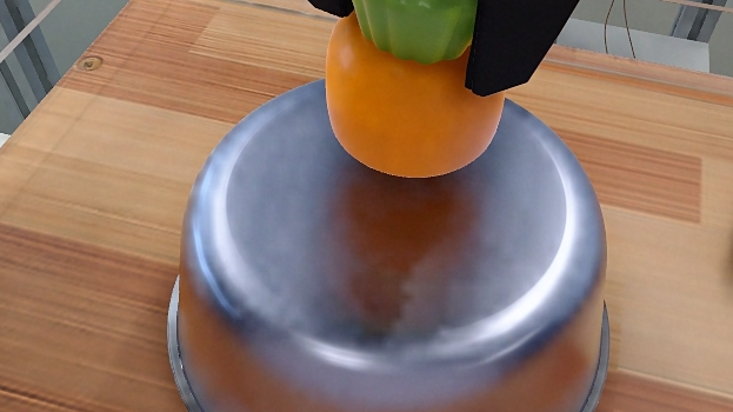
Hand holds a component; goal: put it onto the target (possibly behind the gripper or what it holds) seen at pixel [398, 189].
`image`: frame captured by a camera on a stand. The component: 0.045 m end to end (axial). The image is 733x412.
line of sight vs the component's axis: 44°
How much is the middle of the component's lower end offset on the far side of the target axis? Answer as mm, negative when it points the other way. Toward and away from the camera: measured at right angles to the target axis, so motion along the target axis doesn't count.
10
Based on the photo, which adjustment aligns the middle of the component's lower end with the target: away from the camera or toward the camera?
toward
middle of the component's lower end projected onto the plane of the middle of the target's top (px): (409, 157)
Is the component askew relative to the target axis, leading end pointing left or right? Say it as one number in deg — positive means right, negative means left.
-1
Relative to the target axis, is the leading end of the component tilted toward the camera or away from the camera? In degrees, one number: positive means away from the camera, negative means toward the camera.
5
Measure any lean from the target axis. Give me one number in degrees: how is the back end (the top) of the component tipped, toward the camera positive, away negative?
+5°
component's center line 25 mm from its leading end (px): (421, 22)
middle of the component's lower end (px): (412, 114)
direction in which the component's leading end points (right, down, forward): [-0.07, 0.54, 0.84]
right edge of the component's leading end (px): (497, 120)
